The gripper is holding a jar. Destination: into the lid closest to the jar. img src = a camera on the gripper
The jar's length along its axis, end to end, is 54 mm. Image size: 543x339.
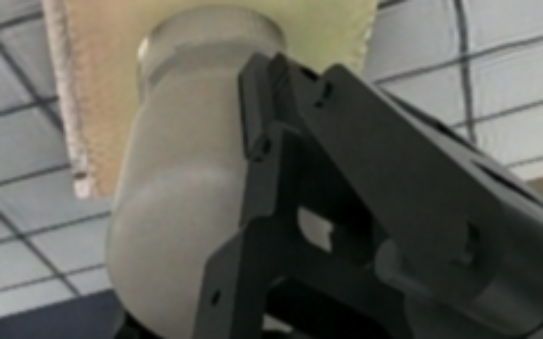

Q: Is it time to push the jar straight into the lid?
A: No. Tilt the jar's rear end 4° right and 22° away from the camera, pivoting on its leading end. Then guide it straight in.
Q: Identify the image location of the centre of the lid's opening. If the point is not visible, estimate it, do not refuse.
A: x=217, y=91
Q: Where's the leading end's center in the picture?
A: x=219, y=122
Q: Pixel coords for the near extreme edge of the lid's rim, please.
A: x=211, y=41
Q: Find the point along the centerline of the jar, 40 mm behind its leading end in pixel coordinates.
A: x=217, y=220
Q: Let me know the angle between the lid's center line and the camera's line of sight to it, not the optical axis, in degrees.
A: 52°
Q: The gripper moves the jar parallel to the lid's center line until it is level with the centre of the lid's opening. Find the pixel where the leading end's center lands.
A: x=216, y=91
